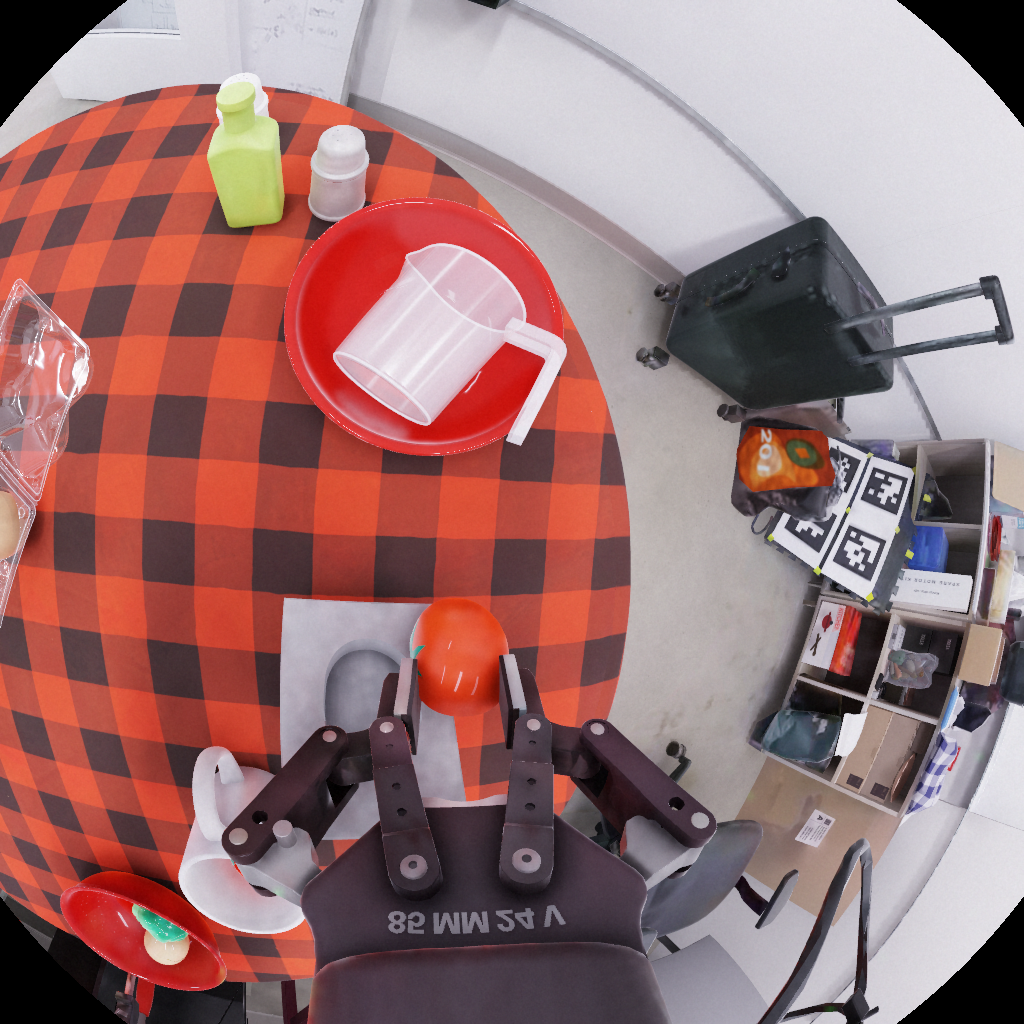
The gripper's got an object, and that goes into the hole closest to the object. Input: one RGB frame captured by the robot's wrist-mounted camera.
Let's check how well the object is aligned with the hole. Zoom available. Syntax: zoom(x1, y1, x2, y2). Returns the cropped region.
zoom(230, 490, 670, 930)
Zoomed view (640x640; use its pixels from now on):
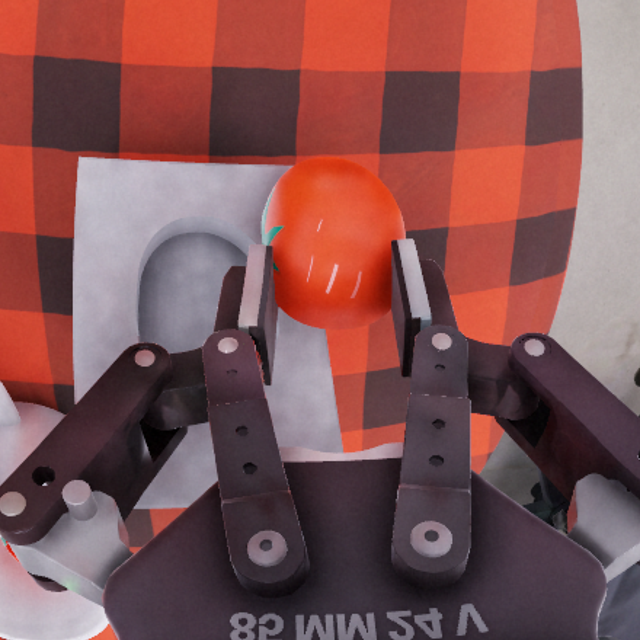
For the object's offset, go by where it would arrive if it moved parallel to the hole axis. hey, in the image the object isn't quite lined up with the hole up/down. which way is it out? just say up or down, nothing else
up
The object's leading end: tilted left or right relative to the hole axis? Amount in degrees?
Right, 5°
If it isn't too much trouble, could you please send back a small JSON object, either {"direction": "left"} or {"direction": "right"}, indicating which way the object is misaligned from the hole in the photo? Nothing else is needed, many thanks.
{"direction": "right"}
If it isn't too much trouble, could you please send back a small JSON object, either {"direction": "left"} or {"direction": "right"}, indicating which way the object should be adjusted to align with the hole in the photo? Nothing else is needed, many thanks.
{"direction": "left"}
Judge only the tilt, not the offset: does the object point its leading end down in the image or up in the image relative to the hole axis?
Down
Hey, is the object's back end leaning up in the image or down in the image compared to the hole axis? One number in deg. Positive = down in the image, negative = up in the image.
-21
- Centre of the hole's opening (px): (207, 305)
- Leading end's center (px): (331, 250)
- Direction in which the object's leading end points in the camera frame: [-0.24, 0.84, 0.49]
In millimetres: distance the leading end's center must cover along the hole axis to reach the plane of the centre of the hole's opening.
Hard to tell when looking along the axis: about 13 to 36 mm. A look from the side would settle it.
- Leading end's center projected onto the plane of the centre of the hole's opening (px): (317, 266)
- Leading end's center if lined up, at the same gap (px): (211, 292)
